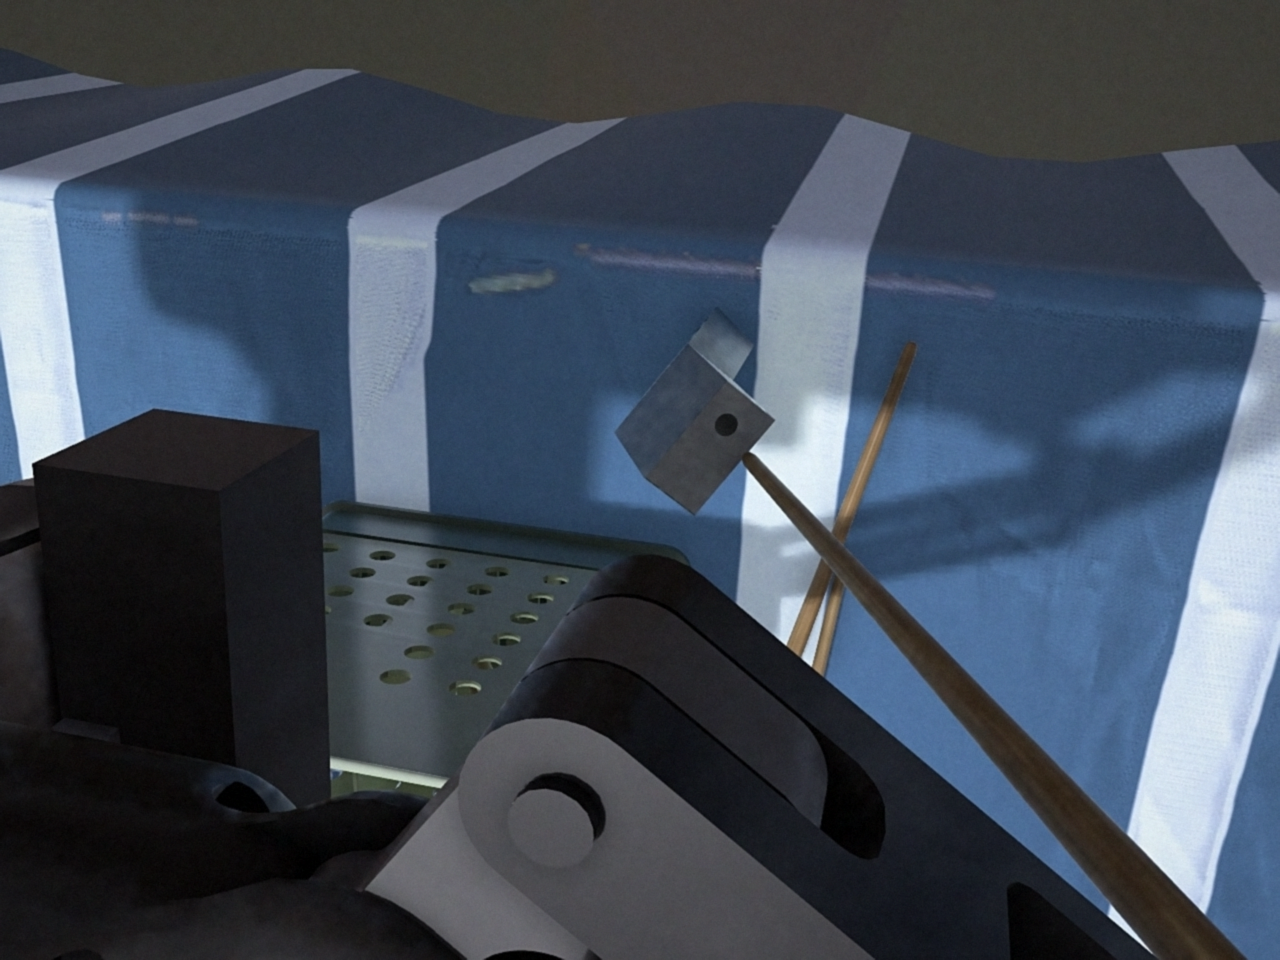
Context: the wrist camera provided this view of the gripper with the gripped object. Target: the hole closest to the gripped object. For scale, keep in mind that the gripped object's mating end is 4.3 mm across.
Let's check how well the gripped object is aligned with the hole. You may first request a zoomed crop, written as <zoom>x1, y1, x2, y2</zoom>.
<zoom>680, 400, 810, 530</zoom>
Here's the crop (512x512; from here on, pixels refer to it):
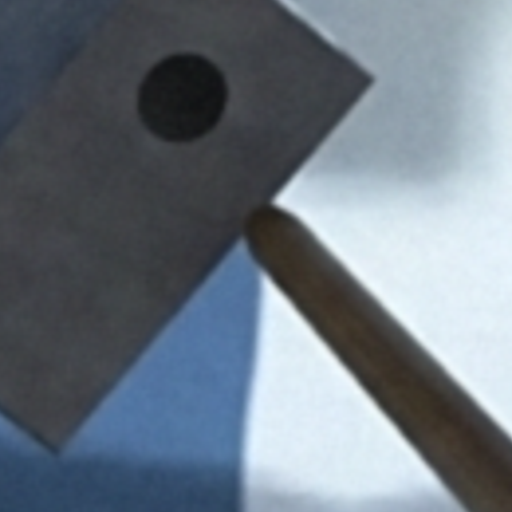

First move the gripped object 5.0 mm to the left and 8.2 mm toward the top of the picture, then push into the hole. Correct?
Yes. It's already straight, so go ahead.

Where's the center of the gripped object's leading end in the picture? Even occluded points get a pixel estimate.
[262, 223]

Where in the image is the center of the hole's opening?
[182, 98]

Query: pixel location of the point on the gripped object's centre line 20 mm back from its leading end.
[362, 333]

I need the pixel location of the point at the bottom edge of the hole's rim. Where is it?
[181, 143]

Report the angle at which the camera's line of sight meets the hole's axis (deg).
24

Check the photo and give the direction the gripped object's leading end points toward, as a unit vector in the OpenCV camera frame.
[-0.22, -0.34, 0.91]

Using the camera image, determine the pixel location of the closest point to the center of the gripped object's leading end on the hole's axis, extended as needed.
[189, 105]

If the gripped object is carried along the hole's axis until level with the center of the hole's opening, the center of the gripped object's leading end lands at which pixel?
[255, 216]
